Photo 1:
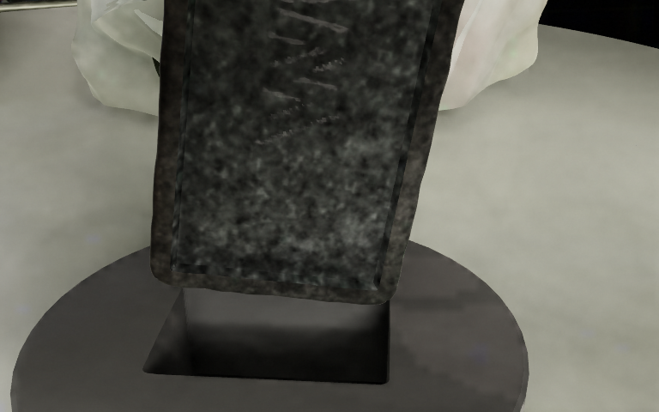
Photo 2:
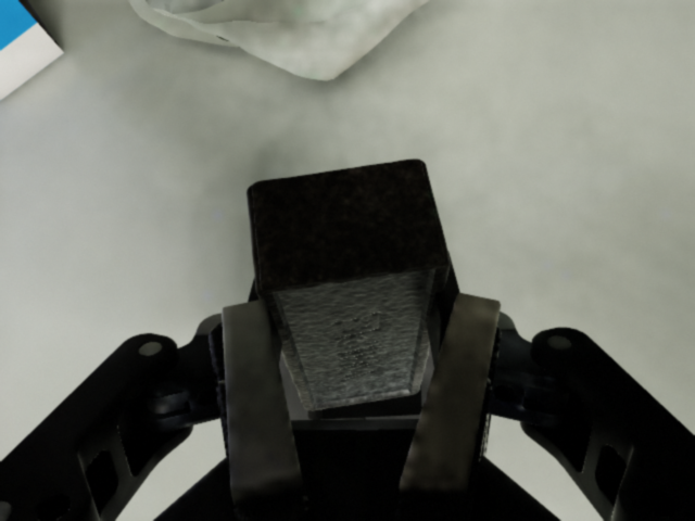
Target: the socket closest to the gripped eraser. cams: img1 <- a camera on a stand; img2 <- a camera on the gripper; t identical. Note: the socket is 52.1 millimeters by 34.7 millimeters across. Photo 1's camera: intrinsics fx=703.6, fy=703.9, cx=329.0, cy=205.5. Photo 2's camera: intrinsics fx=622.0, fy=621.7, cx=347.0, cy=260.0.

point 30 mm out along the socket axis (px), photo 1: [269, 211]
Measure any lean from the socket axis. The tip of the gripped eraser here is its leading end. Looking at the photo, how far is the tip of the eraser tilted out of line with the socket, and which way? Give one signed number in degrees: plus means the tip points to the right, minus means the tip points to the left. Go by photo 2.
-9°
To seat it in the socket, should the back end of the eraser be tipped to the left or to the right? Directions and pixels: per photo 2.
left
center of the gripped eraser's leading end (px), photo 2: [357, 367]
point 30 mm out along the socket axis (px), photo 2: [350, 359]
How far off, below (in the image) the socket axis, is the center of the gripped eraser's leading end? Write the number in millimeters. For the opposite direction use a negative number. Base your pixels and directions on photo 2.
0
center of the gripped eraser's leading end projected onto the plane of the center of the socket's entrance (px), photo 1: [277, 329]
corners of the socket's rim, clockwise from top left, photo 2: [309, 346], [418, 339], [422, 414], [307, 420]
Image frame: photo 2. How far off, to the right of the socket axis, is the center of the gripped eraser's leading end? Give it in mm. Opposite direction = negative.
0
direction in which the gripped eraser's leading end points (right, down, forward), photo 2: [0.04, 0.45, 0.89]
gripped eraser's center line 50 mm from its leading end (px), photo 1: [306, 28]
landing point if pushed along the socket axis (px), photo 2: [364, 379]
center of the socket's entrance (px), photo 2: [363, 379]
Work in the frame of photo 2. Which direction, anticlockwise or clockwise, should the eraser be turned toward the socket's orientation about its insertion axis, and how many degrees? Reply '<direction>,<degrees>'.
clockwise,8
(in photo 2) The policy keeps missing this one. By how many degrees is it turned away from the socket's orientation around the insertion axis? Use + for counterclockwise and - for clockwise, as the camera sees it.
8°
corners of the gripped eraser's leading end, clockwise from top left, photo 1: [176, 214], [368, 235], [386, 310], [155, 289]
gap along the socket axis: 18 mm
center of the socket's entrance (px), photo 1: [275, 329]
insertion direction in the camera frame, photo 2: [0.20, 0.43, 0.88]
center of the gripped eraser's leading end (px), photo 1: [274, 259]
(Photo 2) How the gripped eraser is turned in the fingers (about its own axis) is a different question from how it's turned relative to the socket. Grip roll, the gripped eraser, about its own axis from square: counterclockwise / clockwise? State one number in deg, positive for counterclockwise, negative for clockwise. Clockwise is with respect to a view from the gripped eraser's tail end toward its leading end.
8
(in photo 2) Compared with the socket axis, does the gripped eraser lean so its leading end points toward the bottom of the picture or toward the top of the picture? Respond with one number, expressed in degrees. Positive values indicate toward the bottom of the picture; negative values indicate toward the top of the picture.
1
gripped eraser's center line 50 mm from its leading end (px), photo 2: [353, 326]
